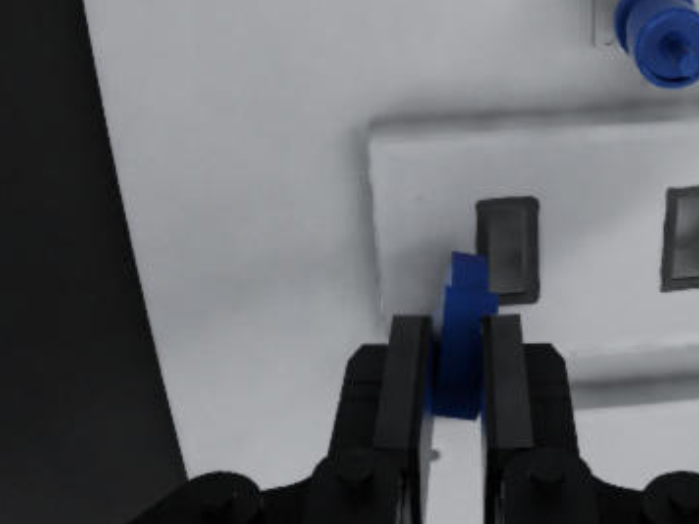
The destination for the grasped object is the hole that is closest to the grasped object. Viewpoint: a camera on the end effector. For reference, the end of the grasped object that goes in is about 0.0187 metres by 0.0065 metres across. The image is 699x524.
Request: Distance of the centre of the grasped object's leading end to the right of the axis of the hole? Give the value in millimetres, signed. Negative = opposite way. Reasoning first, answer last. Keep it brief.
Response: Leading end at [459, 286], hole at [508, 253]
Gap along the axis ≈ 5.0 mm
Pushed straight in, it lands at [458, 272]
Its miss has a component of 51.7 px to the left
Scale that way ≈ 5.27 px/mm
Offset = 51.7 / 5.27 = 9.8 mm
Answer: -9.8
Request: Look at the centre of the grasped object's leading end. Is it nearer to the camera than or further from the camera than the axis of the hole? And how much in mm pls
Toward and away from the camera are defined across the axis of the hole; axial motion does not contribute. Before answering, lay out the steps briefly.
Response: Leading end at [459, 286], hole at [508, 253]
Gap along the axis ≈ 5.0 mm
Pushed straight in, it lands at [458, 272]
Its miss has a component of 13.0 px further from the camera
Scale that way ≈ 4.44 px/mm
Offset = 13.0 / 4.44 = 2.9 mm
Answer: 2.9 mm further
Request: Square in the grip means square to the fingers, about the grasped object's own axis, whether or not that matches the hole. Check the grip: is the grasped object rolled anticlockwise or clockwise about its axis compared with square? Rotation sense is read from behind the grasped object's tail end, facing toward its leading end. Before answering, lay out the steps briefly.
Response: Across its leading end, its midline runs from [442, 284] to [476, 289]
Square in the fingers, that would run from [441, 287] to [476, 286]
So it's rolled about 13° clockwise
Answer: clockwise
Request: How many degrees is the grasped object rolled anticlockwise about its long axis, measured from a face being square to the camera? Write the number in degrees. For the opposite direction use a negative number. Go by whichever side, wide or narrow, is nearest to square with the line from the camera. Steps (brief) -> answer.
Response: Across its leading end, its midline runs from [442, 284] to [476, 289]
Square to the camera, that would run from [441, 286] to [476, 287]
So it's rolled about 12° clockwise
Answer: -12
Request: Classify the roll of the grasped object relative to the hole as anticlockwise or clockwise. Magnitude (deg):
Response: 14° clockwise
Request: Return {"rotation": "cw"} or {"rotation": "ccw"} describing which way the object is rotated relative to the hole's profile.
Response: {"rotation": "cw"}
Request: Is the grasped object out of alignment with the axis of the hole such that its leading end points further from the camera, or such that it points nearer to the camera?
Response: nearer
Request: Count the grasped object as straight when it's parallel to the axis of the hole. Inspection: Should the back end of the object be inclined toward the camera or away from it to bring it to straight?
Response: The back end should be inclined 14° toward the camera.
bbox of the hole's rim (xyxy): [487, 207, 527, 297]
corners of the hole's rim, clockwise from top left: [487, 209], [527, 207], [527, 294], [489, 297]
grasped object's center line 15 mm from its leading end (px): [458, 350]
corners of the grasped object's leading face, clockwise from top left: [452, 250], [487, 255], [465, 320], [432, 315]
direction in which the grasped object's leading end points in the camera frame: [0.09, -0.63, 0.77]
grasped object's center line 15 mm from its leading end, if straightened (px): [462, 334]
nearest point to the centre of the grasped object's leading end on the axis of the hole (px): [510, 267]
